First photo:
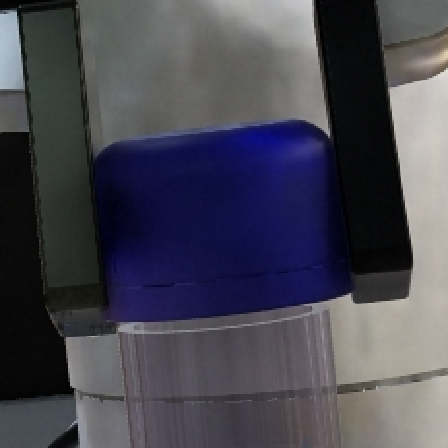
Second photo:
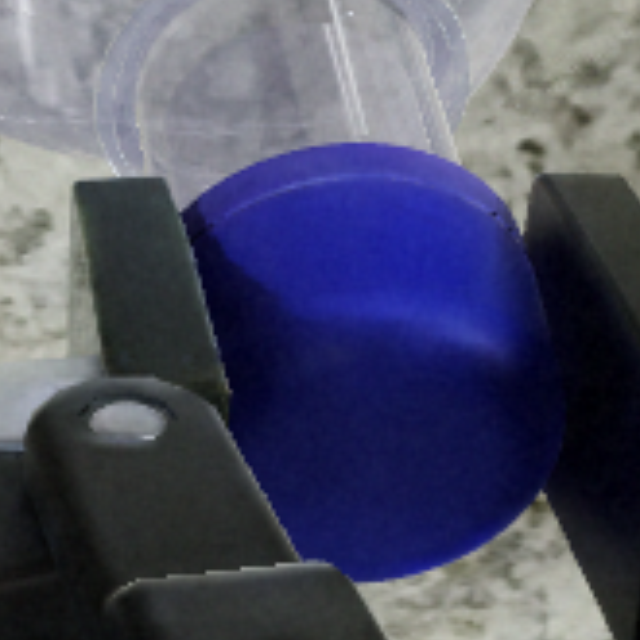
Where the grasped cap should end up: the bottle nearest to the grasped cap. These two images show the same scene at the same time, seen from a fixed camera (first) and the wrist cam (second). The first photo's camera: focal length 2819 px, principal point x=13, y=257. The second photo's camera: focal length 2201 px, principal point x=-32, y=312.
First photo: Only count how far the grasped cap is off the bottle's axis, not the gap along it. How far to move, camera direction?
2 mm away from the camera.
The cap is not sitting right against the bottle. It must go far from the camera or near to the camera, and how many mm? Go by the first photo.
Far from the camera, by 2 mm.
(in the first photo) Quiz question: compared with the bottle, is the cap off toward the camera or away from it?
Toward it
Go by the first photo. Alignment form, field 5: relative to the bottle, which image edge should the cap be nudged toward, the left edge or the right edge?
Left edge
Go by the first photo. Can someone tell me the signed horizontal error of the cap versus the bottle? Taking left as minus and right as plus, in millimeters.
+1 mm
